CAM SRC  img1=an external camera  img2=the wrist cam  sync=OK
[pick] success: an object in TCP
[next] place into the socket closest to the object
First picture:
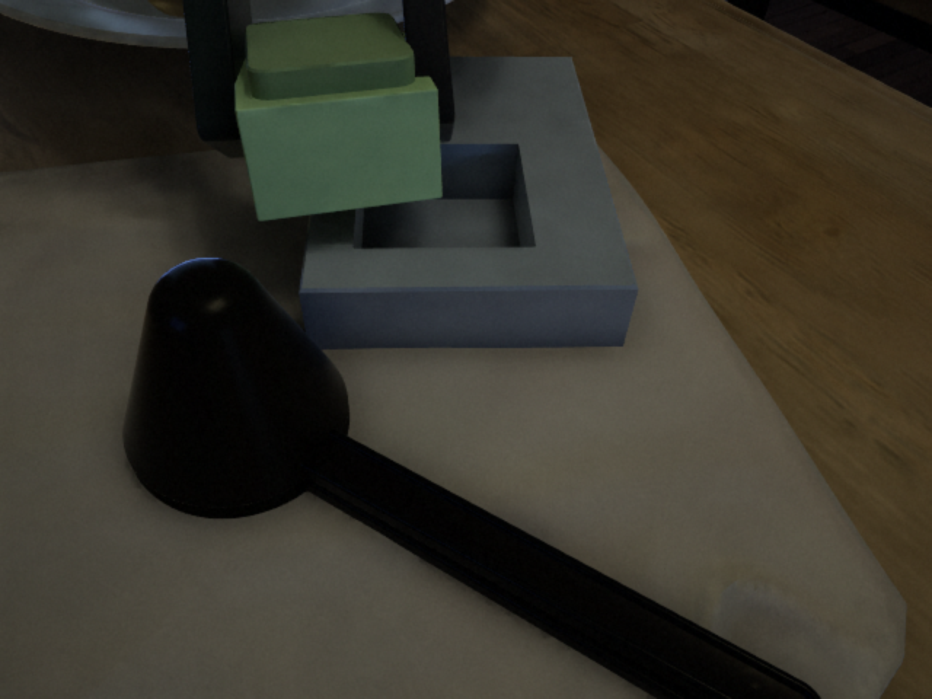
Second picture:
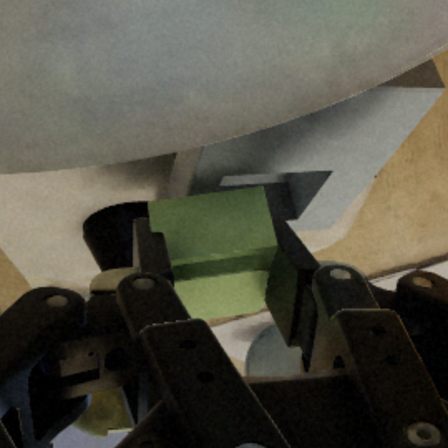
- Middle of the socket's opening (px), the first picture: (442, 192)
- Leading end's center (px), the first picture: (342, 170)
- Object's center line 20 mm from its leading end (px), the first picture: (328, 62)
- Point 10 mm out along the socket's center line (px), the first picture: (442, 147)
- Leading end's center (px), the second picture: (206, 225)
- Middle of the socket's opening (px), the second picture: (264, 200)
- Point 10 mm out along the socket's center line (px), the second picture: (271, 230)
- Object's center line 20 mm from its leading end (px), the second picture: (217, 285)
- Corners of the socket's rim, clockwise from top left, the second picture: (223, 176), (333, 170), (297, 219), (201, 227)
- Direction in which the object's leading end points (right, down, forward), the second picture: [-0.07, -0.82, 0.57]
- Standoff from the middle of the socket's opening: 6.1 mm
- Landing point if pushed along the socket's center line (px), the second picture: (203, 206)
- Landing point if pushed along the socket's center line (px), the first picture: (344, 197)
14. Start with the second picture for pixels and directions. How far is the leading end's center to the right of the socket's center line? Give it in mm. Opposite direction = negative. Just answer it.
-18.4
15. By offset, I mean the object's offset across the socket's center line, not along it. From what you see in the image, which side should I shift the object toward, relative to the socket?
The right
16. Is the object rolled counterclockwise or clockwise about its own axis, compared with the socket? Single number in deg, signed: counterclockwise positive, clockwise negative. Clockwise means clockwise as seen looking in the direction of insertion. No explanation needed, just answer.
10
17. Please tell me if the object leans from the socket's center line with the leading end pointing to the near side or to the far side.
Far side
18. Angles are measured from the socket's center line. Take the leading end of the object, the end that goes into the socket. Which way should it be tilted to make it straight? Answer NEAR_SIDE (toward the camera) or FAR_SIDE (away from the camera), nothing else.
NEAR_SIDE
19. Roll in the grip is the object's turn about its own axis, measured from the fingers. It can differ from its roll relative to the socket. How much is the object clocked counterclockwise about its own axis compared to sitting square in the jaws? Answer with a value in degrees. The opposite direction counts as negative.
9
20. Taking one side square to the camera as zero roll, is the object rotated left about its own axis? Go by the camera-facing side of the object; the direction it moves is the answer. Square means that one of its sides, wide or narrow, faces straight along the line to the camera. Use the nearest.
No
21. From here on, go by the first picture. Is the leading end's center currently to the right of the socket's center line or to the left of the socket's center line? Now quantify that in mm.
Left, 18.9 mm
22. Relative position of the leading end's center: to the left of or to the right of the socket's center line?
Left
